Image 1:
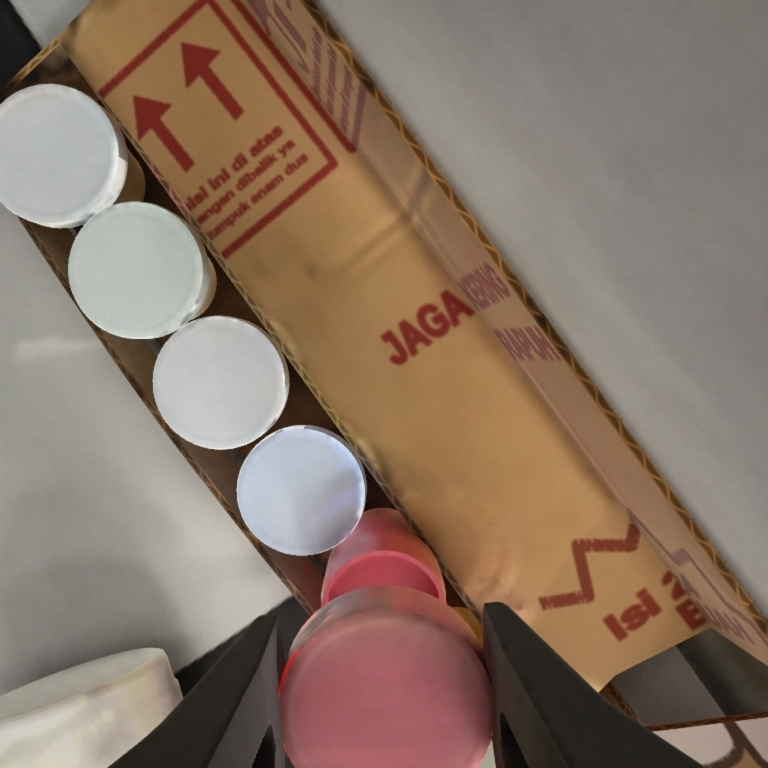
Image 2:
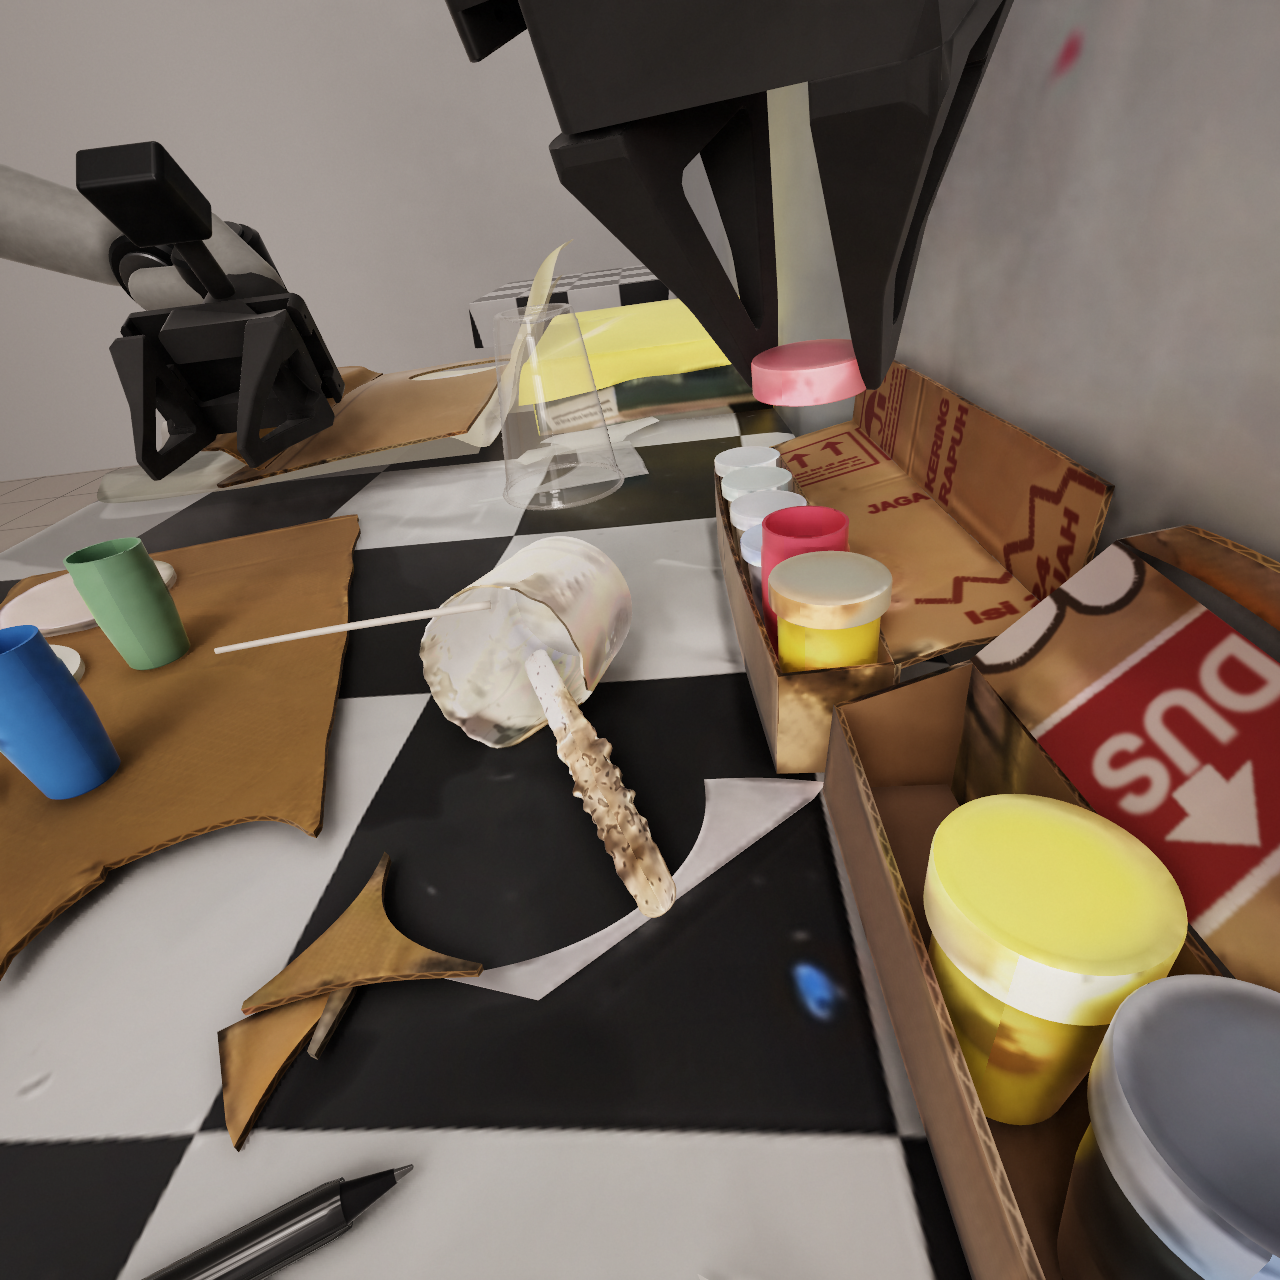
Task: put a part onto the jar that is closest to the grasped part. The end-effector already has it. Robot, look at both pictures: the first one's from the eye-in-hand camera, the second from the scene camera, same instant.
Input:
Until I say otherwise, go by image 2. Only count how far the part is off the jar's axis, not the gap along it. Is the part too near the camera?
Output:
No

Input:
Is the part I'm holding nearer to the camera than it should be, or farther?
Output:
It's farther than it should be.

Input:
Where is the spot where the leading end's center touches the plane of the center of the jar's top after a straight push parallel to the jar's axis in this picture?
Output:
(808, 518)

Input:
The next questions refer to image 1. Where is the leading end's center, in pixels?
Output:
(386, 683)

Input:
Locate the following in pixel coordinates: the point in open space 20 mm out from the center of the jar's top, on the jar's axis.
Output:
(385, 653)

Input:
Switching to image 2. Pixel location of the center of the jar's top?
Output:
(804, 521)

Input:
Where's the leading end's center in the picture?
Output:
(810, 388)

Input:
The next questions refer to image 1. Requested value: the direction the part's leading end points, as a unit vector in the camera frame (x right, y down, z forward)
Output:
[-0.01, -0.11, 0.99]

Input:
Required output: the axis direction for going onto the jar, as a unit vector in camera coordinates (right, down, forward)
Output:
[-0.01, -0.05, 1.00]

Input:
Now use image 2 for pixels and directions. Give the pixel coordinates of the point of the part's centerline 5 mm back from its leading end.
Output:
(810, 368)

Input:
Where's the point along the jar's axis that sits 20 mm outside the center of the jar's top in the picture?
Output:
(805, 454)

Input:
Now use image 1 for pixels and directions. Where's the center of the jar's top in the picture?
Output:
(383, 613)

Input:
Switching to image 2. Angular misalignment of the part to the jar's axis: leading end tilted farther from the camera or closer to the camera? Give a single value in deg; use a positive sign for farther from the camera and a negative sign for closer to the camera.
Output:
+3

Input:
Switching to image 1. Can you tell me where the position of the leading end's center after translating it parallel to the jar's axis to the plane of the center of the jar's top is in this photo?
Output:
(383, 601)

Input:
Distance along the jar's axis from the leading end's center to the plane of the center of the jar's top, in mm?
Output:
37.2 mm

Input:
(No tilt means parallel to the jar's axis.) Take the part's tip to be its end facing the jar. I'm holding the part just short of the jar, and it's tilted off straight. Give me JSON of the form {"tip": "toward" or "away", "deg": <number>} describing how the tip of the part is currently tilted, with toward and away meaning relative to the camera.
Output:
{"tip": "toward", "deg": 3}

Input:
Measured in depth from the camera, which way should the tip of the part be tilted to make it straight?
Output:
Away from the camera
